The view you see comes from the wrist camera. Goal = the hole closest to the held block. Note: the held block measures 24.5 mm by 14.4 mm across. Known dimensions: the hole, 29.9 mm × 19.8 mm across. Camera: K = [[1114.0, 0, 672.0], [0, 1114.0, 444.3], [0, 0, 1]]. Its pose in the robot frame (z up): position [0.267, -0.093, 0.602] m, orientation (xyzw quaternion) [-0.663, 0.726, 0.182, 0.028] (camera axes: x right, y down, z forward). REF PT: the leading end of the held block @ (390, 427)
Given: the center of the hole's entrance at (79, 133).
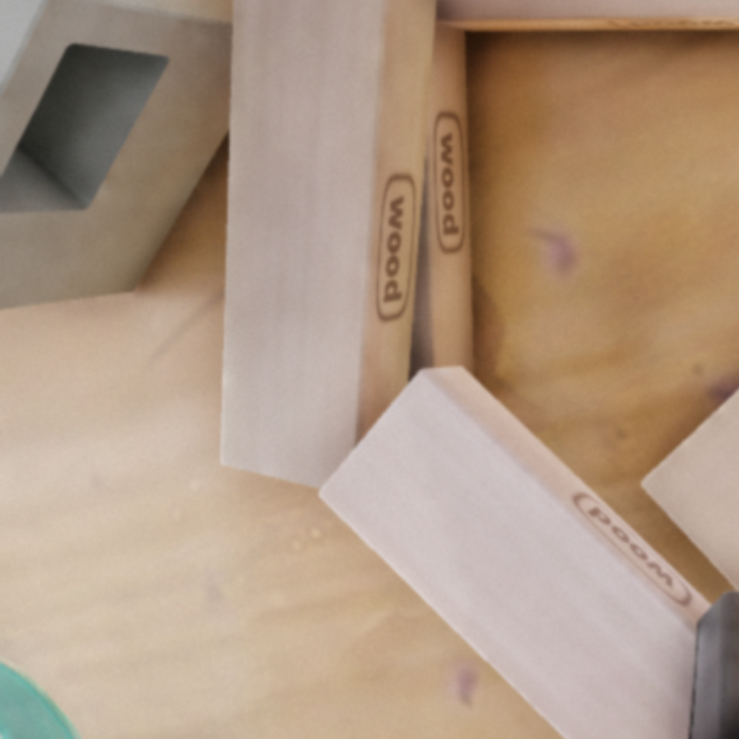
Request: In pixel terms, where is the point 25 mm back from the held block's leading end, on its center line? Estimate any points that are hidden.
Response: (512, 546)
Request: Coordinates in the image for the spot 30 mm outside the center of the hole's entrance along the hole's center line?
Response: (223, 268)
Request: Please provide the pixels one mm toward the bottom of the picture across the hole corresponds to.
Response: 6.9
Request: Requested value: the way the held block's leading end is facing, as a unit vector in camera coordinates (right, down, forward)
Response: [-0.72, -0.68, 0.08]
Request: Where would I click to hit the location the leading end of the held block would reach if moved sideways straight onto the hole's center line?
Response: (391, 425)
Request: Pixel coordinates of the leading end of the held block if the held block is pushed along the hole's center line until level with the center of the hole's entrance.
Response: (78, 136)
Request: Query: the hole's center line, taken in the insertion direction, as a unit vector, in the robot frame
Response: [0.73, 0.68, 0.00]
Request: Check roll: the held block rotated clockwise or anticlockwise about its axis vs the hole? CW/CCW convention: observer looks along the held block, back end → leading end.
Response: clockwise
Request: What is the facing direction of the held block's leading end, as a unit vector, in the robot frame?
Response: [0.74, 0.68, -0.03]
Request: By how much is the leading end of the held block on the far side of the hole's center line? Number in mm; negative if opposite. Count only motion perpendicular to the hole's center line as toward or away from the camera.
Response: 0
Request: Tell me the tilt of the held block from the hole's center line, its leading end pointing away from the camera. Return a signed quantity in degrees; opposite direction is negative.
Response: +1.2
